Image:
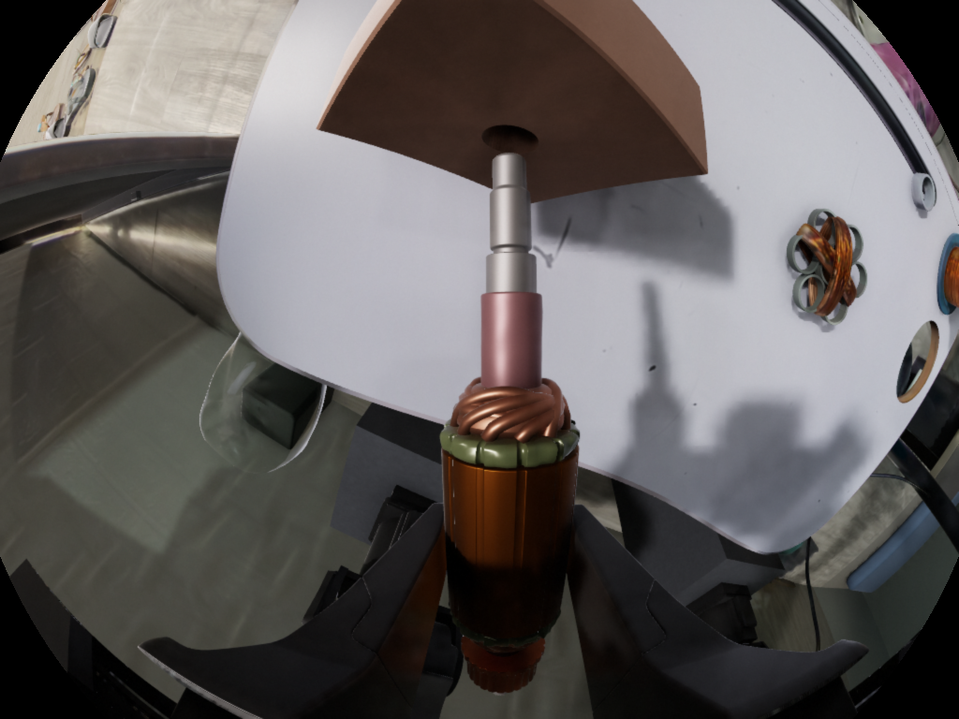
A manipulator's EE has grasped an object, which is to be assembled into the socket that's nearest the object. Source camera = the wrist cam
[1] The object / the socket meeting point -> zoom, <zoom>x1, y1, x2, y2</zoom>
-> <zoom>370, 60, 630, 320</zoom>
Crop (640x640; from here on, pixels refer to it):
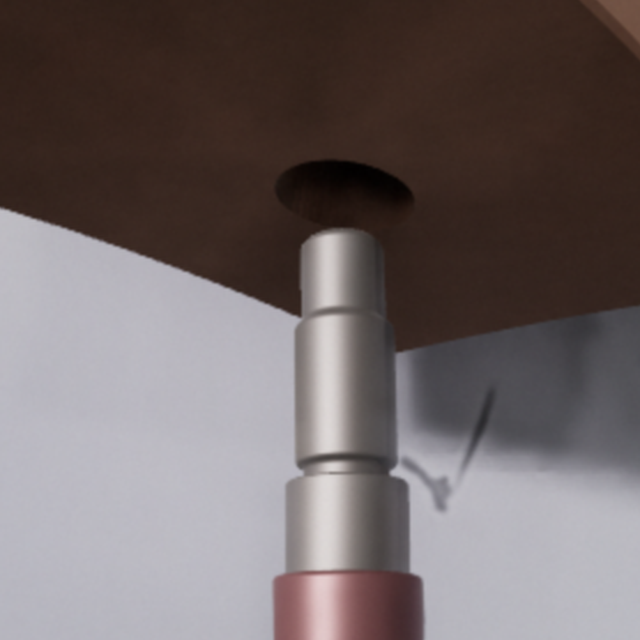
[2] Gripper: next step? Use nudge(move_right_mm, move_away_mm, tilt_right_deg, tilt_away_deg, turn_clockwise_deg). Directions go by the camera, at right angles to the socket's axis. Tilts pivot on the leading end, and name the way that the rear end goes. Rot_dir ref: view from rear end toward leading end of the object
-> nudge(-0.3, 4.7, -9, -1, 0)
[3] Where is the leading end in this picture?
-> (341, 242)
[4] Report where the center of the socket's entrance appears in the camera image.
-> (344, 197)
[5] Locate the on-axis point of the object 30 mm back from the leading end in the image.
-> (347, 542)
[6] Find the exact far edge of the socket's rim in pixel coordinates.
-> (340, 229)
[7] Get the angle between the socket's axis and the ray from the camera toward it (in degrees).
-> 59°
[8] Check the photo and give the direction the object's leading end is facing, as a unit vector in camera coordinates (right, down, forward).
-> [0.00, -1.00, -0.10]
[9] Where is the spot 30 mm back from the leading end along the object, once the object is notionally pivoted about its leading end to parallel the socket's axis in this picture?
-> (297, 537)
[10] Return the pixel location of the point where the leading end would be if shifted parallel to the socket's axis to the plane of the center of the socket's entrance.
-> (351, 175)
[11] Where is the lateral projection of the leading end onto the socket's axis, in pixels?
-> (335, 262)
